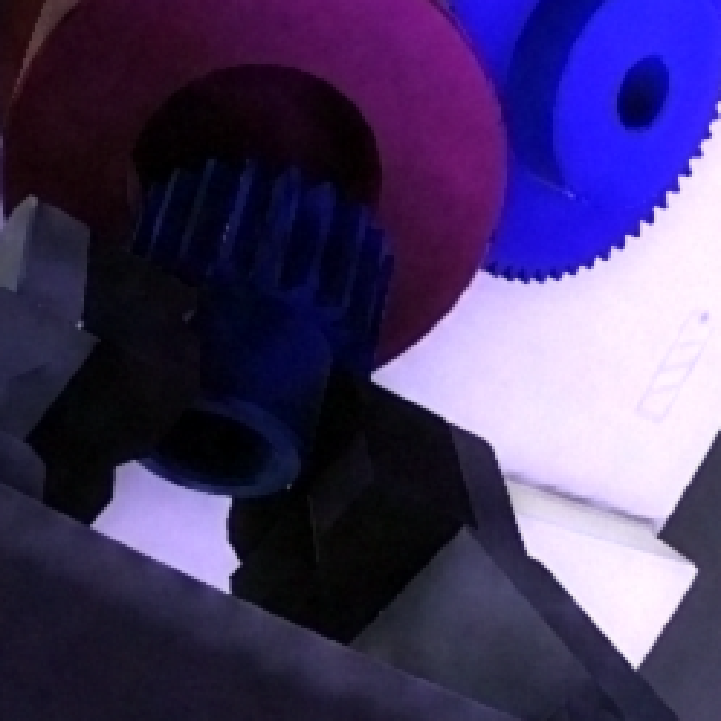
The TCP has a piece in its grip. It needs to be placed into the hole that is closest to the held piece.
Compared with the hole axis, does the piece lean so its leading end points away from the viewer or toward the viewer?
Toward
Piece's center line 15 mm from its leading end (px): [223, 390]
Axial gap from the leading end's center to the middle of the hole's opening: 13.1 mm
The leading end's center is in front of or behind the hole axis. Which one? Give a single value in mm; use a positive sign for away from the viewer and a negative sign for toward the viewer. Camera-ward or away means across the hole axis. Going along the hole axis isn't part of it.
0.2
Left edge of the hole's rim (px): [128, 202]
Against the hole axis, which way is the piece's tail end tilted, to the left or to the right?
Left
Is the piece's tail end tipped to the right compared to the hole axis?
No
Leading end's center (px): [264, 245]
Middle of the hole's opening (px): [255, 185]
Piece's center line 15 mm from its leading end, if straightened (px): [275, 328]
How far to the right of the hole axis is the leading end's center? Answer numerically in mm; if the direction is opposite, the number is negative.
0.1
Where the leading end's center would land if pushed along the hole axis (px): [256, 186]
